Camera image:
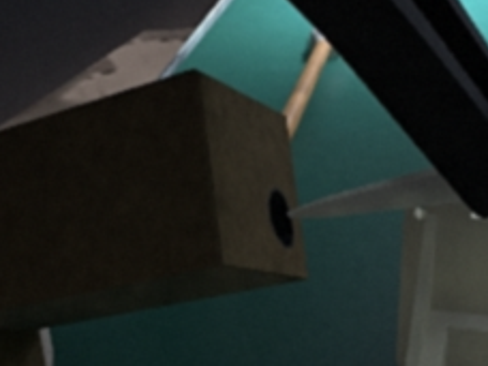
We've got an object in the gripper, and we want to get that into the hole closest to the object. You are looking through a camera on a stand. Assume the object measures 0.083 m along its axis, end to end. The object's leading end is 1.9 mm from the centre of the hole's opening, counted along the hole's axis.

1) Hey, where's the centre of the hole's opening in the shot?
(281, 219)
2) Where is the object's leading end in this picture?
(288, 214)
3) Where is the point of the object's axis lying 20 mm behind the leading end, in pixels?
(411, 190)
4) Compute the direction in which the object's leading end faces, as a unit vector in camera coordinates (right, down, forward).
[-0.88, 0.13, 0.46]
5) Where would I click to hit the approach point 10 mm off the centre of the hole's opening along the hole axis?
(339, 206)
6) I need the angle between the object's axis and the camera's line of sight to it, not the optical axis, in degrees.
70°
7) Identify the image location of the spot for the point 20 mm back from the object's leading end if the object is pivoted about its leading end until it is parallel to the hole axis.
(410, 187)
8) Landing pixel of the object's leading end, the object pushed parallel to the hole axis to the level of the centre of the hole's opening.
(277, 217)
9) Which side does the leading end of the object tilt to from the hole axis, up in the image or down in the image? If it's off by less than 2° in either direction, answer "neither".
neither
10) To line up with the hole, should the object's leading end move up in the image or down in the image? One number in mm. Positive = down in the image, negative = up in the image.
0.5
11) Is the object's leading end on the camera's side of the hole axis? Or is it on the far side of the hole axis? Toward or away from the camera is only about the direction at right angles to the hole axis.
camera's side
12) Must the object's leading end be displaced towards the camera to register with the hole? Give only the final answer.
no
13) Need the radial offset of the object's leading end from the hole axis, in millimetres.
1.6 mm
